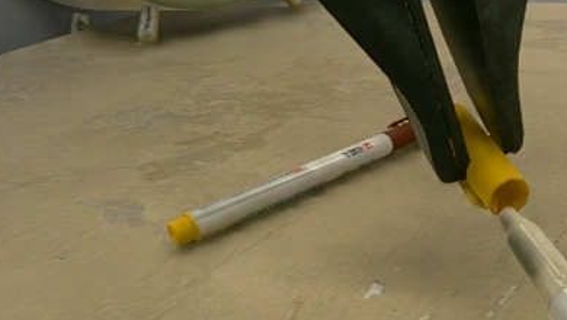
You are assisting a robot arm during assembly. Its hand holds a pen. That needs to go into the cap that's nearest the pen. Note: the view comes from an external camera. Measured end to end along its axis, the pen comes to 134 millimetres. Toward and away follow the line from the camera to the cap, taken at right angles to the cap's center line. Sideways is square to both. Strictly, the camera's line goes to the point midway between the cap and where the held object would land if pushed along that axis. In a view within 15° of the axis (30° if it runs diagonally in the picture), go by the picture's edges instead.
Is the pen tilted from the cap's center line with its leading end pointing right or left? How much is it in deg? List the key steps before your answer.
Leading end at [499, 204]
20 mm back along its center line: [537, 256]
If it were straight, that would be at [537, 256]
The difference has a component of 0.0 px right
At about 4.87 px/mm, that's 0.0 / 4.87 = 0.0 mm
Its rear end leans asin(0.0 / 20) = 0° that way
Answer: 0°
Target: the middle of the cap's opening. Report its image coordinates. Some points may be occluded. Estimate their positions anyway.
[509, 197]
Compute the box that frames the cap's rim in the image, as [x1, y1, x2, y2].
[491, 180, 527, 214]
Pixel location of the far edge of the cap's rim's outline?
[518, 209]
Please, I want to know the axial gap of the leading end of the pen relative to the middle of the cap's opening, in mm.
0.8 mm
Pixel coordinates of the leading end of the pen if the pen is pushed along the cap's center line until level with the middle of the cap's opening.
[497, 202]
